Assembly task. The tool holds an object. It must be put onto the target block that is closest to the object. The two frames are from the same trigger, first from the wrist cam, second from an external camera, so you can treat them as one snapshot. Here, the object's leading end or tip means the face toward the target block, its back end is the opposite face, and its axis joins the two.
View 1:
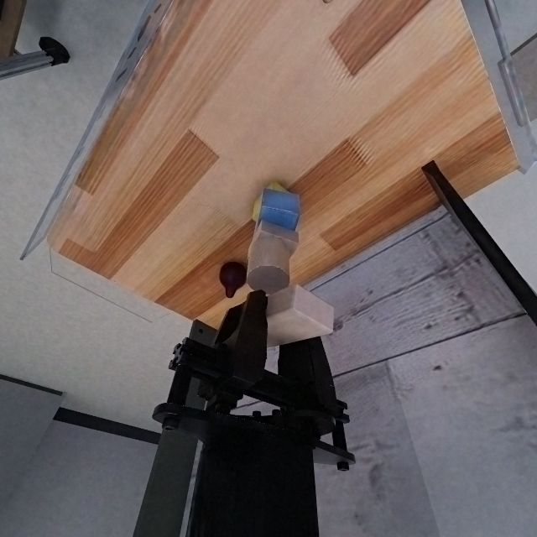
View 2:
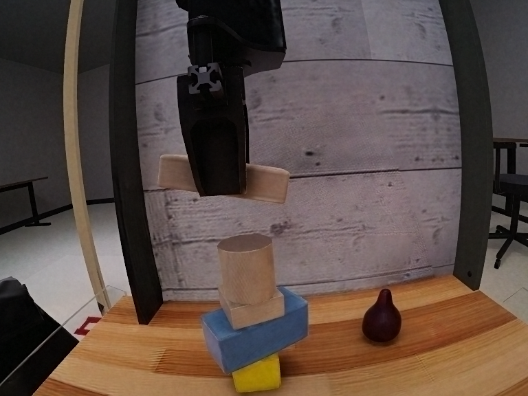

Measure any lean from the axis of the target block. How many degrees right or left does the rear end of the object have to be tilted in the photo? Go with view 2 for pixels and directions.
13° left.

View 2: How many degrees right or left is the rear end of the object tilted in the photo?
13° right.

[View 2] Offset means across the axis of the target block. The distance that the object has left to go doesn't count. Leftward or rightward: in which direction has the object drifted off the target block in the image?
Leftward

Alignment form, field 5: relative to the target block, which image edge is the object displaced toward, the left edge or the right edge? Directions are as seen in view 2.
Left edge

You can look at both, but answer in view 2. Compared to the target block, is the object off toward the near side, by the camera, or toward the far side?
Toward the far side, 1.9 mm.
